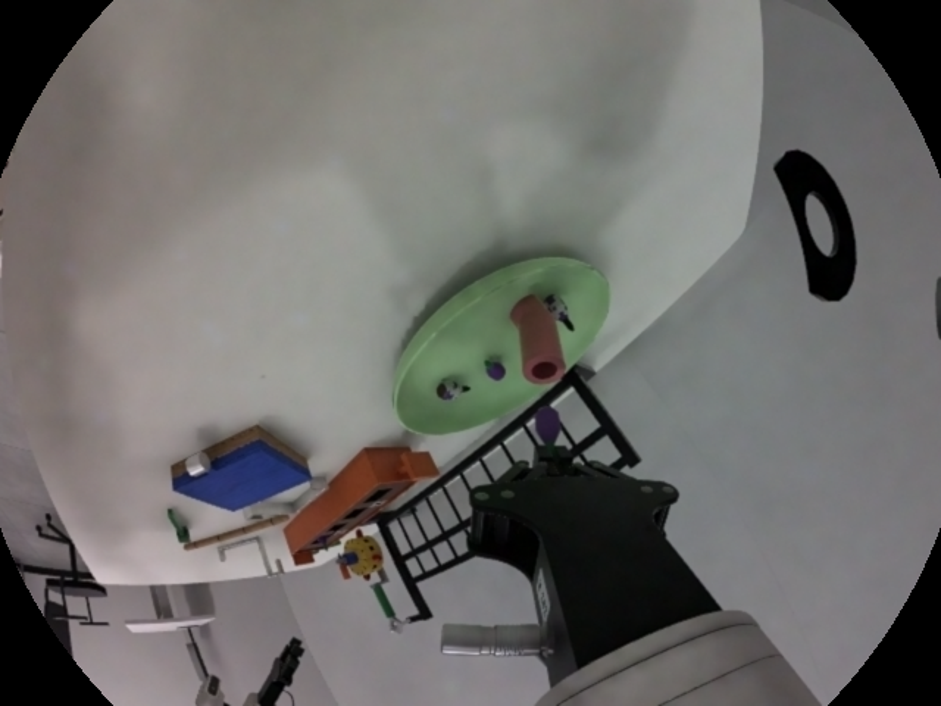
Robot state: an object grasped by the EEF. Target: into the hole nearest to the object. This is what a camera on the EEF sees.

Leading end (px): (546, 411)
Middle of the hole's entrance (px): (544, 370)
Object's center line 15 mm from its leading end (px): (548, 432)
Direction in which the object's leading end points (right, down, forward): [0.04, -0.71, 0.70]
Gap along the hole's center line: 28.0 mm
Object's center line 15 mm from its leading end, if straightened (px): (548, 432)
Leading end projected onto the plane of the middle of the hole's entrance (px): (541, 376)
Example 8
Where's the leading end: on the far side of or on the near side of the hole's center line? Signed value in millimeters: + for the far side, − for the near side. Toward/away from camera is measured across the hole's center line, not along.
5.4
